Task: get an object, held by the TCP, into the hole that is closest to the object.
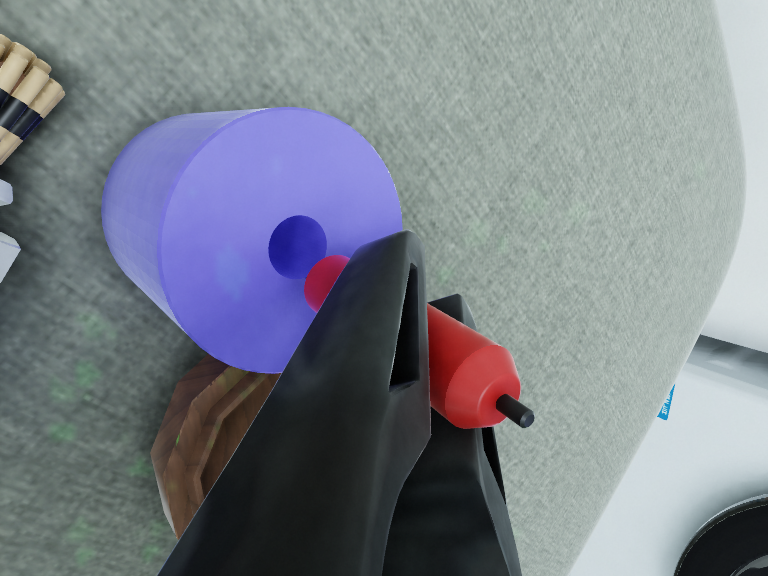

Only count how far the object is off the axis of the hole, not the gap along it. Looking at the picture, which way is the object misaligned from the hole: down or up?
Down
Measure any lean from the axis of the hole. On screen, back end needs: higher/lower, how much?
Higher, 6°
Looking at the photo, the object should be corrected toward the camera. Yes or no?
Yes
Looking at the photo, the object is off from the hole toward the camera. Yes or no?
No
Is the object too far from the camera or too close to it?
Too far from the camera, by 3.3 mm.
